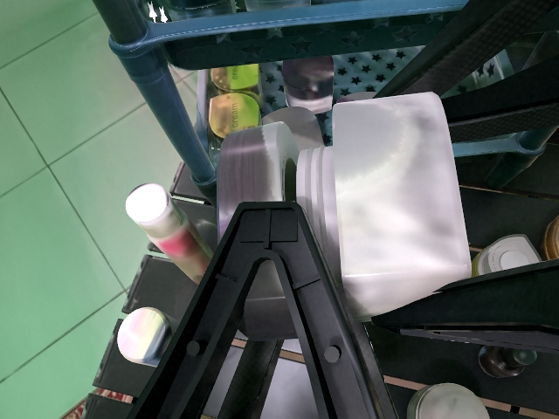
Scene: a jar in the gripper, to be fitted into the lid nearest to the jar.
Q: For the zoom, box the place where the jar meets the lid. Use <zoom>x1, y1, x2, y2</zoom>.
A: <zoom>200, 10, 500, 310</zoom>
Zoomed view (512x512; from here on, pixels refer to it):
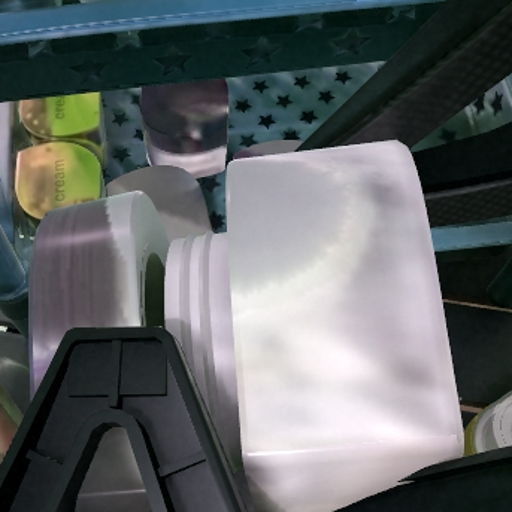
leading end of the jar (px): [189, 354]
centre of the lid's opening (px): [174, 374]
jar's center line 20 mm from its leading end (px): [322, 341]
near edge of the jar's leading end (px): [167, 355]
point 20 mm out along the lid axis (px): [306, 356]
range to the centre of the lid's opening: 11.0 cm
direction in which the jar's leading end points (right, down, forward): [-0.97, 0.10, 0.23]
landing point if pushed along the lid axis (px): [172, 356]

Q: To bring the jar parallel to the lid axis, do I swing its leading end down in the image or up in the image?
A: down

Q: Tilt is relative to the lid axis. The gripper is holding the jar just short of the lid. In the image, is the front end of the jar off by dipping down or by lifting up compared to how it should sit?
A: up

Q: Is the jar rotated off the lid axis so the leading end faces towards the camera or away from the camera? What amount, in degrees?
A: 2° away

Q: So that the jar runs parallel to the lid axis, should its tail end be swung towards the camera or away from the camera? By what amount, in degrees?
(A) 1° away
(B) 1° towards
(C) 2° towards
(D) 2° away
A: D

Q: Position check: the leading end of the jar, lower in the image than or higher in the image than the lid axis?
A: higher

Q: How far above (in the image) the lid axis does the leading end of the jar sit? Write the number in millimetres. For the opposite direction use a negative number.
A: 2.7
